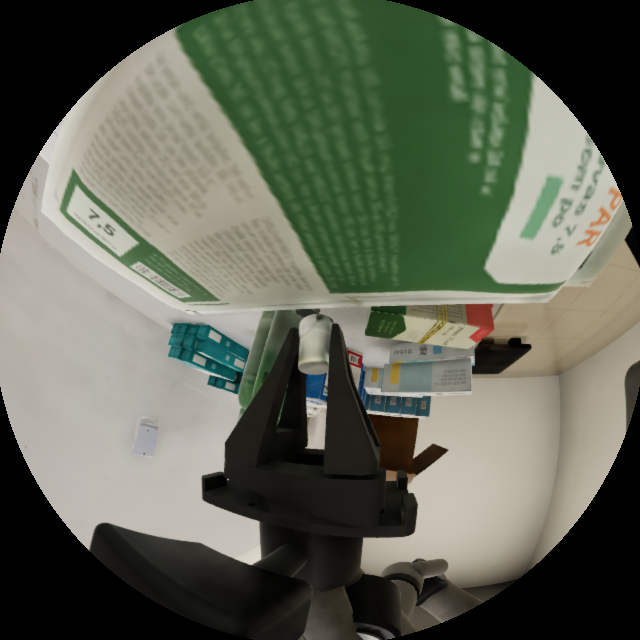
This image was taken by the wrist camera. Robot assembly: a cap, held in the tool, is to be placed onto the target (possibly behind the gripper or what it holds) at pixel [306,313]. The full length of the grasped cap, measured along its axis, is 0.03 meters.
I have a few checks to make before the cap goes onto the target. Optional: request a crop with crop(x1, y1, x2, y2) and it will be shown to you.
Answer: crop(270, 280, 370, 380)
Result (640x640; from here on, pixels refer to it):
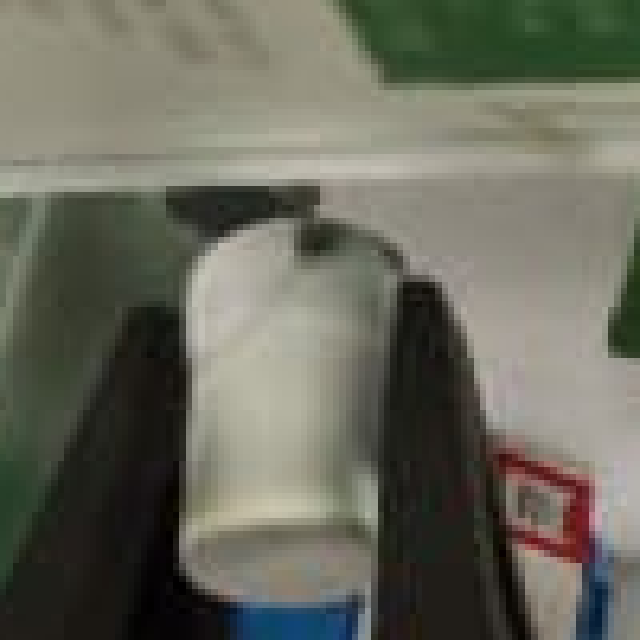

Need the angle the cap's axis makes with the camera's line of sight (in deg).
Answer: 54.4

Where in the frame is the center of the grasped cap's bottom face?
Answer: (299, 282)

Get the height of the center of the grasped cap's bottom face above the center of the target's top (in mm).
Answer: 6

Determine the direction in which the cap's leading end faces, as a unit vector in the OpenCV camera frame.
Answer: [0.05, -0.80, 0.60]

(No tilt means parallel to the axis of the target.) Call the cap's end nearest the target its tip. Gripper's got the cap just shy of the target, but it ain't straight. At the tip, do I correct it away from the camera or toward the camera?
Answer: Toward

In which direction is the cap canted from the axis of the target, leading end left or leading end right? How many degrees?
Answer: 6.5° left

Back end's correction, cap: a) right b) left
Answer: b

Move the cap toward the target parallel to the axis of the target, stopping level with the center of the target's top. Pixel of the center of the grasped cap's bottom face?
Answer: (312, 226)

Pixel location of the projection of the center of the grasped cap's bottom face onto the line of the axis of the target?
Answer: (217, 267)
